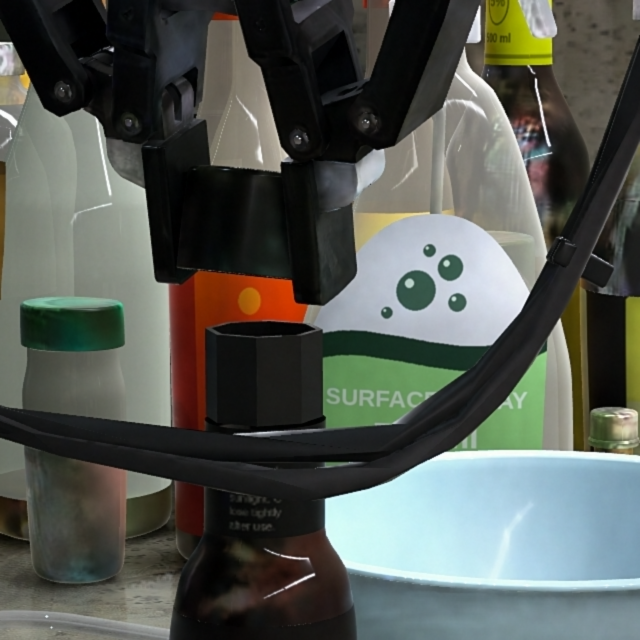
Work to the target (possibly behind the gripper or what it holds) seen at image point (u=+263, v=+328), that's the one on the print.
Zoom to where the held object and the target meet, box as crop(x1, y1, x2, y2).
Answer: crop(120, 100, 400, 380)
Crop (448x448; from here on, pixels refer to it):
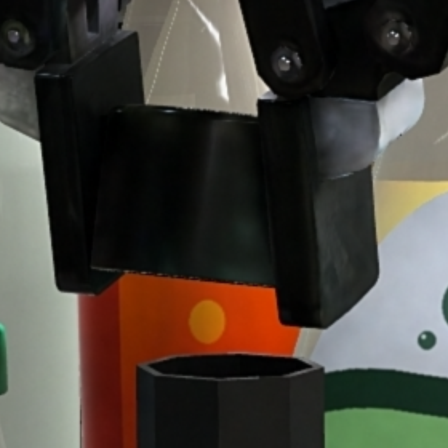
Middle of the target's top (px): (230, 365)
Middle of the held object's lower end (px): (199, 281)
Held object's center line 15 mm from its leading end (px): (210, 184)
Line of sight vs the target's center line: 81 deg
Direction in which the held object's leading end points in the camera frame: [-0.11, 0.99, 0.01]
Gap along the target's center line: 12.5 mm
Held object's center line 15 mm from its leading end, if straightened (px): (199, 184)
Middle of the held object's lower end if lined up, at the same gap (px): (229, 285)
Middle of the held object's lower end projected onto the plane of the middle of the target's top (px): (200, 360)
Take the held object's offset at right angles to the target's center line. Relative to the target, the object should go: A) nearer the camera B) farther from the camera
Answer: A
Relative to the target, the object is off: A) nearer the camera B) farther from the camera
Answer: B
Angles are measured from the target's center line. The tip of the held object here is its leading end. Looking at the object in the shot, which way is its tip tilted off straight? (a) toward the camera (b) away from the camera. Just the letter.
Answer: a
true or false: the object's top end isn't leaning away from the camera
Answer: false
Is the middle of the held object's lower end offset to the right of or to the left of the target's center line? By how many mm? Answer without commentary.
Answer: Left, 4.6 mm
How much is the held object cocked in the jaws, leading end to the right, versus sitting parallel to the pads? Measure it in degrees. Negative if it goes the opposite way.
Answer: 1
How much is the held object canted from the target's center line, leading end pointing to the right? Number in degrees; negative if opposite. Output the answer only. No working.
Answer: -7
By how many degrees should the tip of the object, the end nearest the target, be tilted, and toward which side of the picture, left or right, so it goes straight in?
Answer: 7° to the right
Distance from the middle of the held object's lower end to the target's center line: 7.2 mm
